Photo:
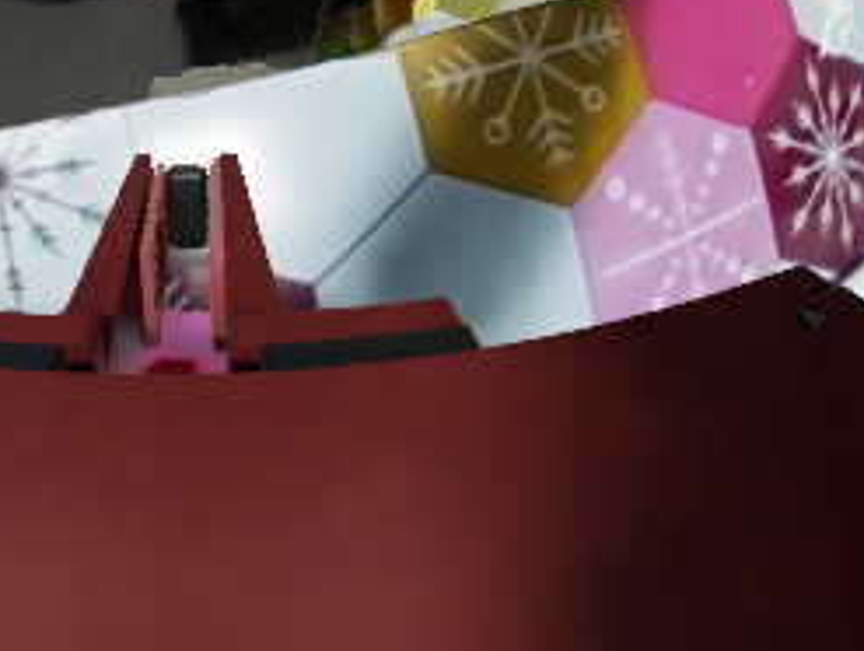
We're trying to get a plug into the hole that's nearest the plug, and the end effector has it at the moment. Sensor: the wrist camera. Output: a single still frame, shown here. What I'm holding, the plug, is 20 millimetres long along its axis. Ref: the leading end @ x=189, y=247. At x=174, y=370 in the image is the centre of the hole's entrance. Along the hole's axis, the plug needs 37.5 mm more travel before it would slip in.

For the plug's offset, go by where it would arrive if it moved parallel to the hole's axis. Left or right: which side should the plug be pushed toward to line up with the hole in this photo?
left

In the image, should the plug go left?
Yes

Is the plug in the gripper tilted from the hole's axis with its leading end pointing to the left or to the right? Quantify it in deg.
0.0 degrees

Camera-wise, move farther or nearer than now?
Farther
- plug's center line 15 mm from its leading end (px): x=186, y=186
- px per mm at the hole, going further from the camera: 2.3
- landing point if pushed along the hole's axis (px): x=194, y=377
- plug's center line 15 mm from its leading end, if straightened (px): x=186, y=185
